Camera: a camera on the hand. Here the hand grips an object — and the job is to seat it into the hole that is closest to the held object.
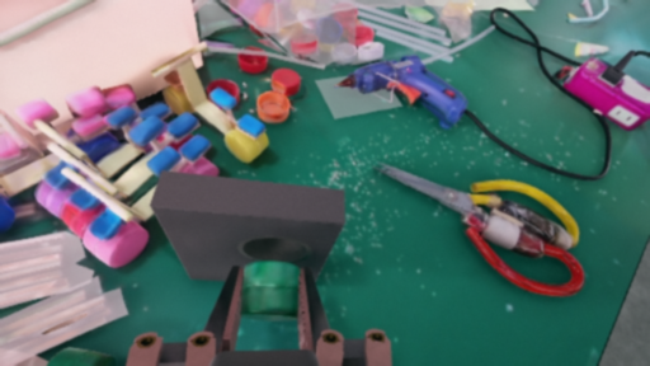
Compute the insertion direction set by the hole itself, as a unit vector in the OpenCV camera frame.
[0.02, -0.83, 0.55]
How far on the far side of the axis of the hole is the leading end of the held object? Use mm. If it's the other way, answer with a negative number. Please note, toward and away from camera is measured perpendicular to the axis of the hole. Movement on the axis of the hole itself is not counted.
0.0
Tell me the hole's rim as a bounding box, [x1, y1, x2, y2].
[242, 238, 307, 262]
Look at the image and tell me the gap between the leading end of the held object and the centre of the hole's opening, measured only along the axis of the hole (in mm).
9.9 mm
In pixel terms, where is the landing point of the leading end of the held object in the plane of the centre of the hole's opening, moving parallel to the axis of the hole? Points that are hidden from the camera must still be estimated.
[274, 250]
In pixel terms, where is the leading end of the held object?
[273, 267]
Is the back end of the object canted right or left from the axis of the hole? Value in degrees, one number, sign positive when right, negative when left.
0
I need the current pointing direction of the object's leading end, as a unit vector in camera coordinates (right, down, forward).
[0.02, -0.87, 0.49]
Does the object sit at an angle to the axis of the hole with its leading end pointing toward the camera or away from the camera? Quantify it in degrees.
Toward, 4°
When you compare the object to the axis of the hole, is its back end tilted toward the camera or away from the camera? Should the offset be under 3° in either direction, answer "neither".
Away
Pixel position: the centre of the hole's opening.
[275, 251]
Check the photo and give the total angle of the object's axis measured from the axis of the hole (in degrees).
4°
